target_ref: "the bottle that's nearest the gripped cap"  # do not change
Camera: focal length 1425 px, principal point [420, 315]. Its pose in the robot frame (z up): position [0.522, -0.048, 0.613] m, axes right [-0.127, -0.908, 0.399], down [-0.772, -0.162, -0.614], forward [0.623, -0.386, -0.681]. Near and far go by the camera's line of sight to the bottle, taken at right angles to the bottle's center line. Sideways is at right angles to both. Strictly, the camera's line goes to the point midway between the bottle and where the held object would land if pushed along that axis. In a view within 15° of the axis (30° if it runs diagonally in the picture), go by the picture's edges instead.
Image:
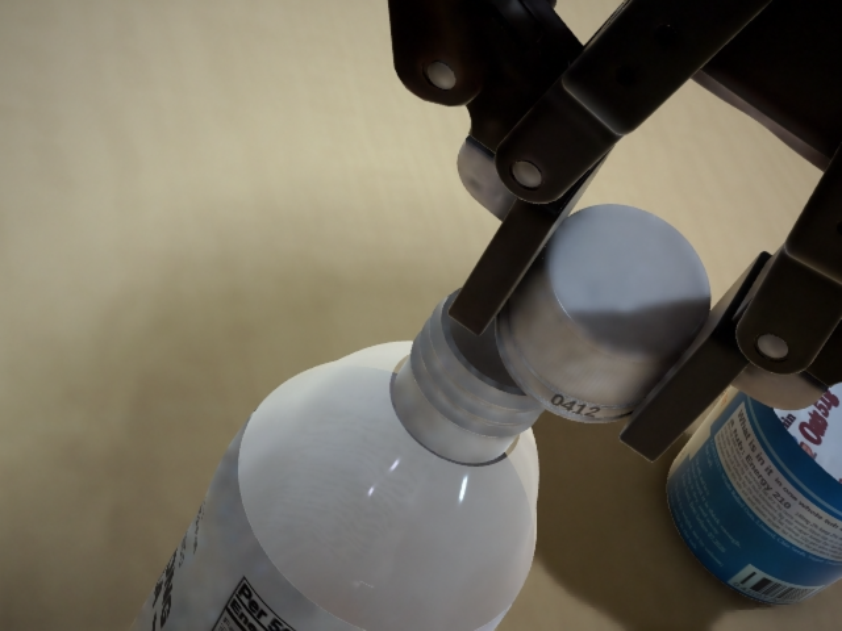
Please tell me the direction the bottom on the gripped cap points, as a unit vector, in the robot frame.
[0.21, -0.18, -0.96]
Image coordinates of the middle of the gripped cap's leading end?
[581, 340]
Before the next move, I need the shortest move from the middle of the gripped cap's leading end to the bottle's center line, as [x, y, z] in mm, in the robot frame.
[1.7, 12.5, 0.0]
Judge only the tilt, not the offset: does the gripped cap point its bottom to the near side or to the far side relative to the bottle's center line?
Far side
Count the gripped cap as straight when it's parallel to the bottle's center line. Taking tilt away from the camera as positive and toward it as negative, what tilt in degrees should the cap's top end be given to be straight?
+16°
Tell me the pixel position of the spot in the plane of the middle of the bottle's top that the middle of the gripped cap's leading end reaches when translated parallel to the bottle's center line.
[568, 356]
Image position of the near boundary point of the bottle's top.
[474, 376]
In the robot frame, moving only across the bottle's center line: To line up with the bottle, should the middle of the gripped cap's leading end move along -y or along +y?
+y
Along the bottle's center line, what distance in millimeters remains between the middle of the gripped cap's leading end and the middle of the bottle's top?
4.9 mm
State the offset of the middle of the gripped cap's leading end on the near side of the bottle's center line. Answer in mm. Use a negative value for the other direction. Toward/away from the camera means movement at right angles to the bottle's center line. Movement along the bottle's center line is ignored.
-6.3
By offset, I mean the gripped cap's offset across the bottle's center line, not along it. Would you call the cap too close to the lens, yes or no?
No
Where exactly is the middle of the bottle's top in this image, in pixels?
[505, 338]
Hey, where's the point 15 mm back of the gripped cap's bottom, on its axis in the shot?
[611, 301]
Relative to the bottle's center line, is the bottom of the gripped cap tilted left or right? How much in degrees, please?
1° right
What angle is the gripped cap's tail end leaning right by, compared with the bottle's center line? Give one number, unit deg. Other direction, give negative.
-1
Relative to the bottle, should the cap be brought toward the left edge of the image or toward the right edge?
It should be brought toward the left edge.
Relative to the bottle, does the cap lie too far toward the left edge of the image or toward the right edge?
It lies too far toward the right edge.
